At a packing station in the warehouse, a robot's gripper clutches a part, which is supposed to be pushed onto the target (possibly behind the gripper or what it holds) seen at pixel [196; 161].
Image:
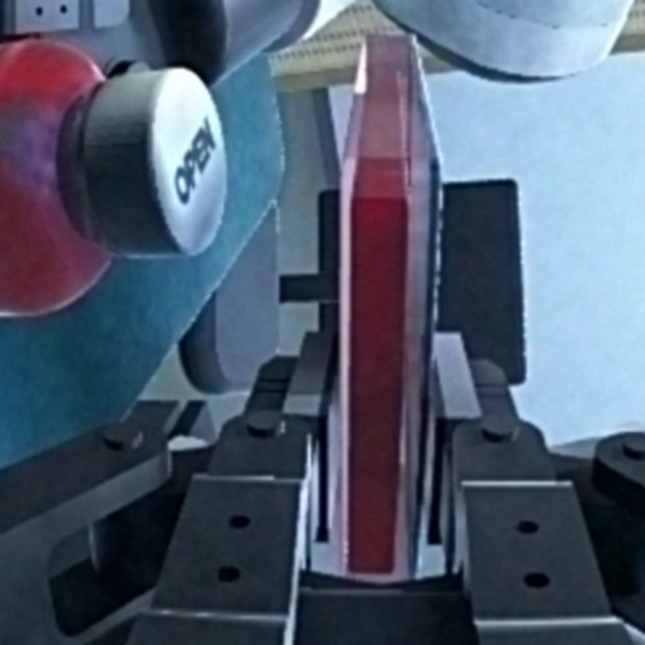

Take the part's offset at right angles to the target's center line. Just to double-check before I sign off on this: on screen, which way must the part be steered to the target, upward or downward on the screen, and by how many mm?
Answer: Upward, 25.9 mm

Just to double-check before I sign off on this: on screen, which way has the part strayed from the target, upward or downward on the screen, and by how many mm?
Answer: Downward, 25.9 mm

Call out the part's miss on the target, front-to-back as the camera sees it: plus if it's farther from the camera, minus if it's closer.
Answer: +3.6 mm

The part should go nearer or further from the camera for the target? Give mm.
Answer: Nearer, 3.6 mm.

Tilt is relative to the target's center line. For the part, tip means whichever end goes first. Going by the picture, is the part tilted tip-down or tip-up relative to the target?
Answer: tip-up

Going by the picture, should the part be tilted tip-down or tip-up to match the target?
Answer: tip-down

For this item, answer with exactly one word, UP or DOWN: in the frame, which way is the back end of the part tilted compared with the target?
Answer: DOWN

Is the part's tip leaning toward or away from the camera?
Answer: It's leaning toward the camera.

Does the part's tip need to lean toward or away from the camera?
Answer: It needs to lean away from the camera.
